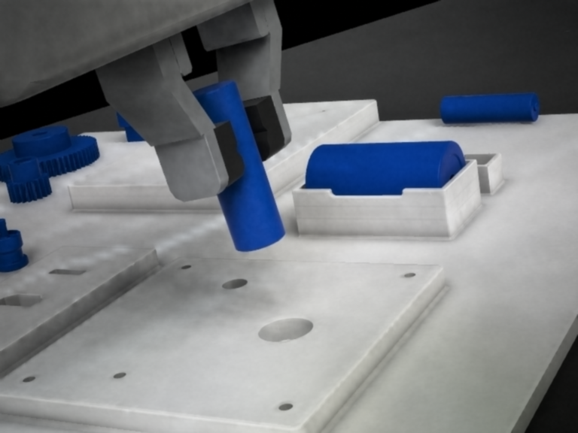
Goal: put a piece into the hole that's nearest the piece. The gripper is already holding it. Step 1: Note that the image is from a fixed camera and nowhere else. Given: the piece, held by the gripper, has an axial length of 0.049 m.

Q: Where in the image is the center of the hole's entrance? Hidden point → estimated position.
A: (285, 329)
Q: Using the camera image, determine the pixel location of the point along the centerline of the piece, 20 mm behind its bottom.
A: (240, 180)
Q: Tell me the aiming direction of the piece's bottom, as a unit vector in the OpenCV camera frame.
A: [0.30, 0.92, 0.25]
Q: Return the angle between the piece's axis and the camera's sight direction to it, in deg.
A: 75 degrees
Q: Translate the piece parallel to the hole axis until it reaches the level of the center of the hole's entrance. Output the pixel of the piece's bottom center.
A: (276, 329)
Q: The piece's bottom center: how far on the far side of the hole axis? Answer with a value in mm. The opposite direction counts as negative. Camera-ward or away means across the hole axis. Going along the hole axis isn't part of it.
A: 1
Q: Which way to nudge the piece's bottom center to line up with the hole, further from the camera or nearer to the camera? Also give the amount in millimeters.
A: Nearer, 1 mm
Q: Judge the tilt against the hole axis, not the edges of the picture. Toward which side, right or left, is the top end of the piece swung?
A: left
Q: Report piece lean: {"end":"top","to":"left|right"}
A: {"end":"top","to":"left"}
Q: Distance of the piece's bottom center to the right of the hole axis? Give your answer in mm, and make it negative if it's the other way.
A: -3
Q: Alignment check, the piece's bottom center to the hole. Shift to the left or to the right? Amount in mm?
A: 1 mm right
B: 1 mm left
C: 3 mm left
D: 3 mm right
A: D
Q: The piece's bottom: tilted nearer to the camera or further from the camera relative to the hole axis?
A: Nearer
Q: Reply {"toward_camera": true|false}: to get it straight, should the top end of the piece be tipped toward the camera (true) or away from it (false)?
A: {"toward_camera": true}
